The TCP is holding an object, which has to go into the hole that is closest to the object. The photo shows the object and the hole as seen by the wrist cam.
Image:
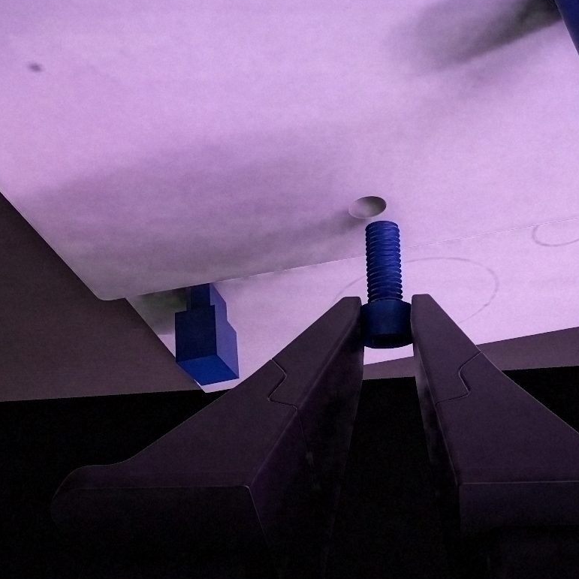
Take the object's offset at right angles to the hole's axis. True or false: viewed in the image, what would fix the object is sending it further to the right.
False
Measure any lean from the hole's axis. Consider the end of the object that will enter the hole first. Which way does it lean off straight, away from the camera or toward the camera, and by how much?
Toward the camera, 7.5°
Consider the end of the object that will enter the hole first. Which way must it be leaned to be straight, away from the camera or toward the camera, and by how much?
Away from the camera, 7.5°
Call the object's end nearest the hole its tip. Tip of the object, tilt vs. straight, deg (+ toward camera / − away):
7.5°
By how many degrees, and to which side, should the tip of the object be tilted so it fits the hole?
7.4° to the left
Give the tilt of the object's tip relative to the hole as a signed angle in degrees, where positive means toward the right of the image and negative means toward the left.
+7.4°
